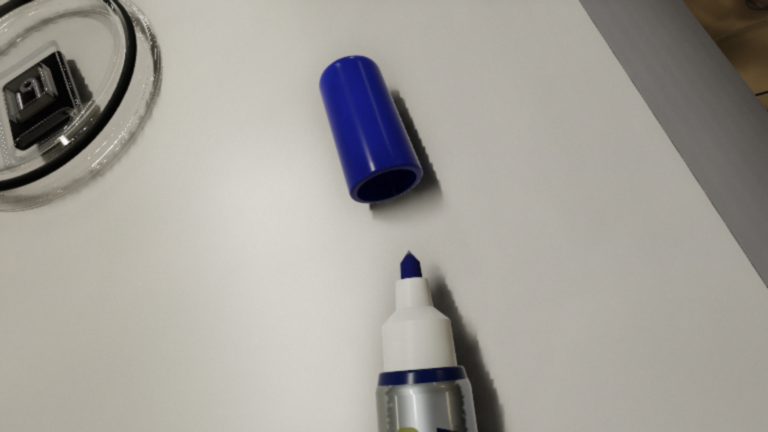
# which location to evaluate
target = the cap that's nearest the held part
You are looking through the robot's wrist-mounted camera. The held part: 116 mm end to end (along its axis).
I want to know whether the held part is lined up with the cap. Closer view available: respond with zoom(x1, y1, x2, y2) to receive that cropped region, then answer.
zoom(210, 72, 570, 432)
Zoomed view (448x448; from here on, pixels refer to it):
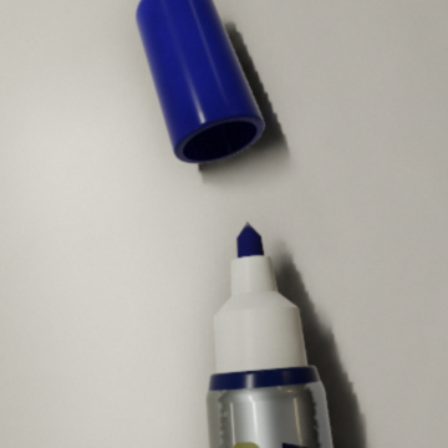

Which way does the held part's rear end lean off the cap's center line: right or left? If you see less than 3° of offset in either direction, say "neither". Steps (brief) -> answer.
Leading end at (247, 221)
30 mm back along its center line: (265, 402)
If it were straight, that would be at (308, 394)
The difference has a component of 42.8 px left
At about 6.28 px/mm, that's 42.8 / 6.28 = 6.8 mm
Its rear end leans asin(6.8 / 30) = 13° that way, so its leading end points right
Final answer: Left

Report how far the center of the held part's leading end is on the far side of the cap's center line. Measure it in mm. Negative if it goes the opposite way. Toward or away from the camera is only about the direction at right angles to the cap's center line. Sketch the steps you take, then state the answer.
Leading end at (247, 221), cap at (220, 141)
Gap along the axis ≈ 18.2 mm
Pushed straight in, it lands at (216, 134)
Its miss has a component of 8.3 px closer to the camera
Scale that way ≈ 2.15 px/mm
Offset = 8.3 / 2.15 = 3.9 mm
Final answer: -3.9
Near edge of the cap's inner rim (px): (214, 125)
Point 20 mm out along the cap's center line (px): (253, 235)
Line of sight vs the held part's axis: 75°
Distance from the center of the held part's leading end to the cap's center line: 3.9 mm
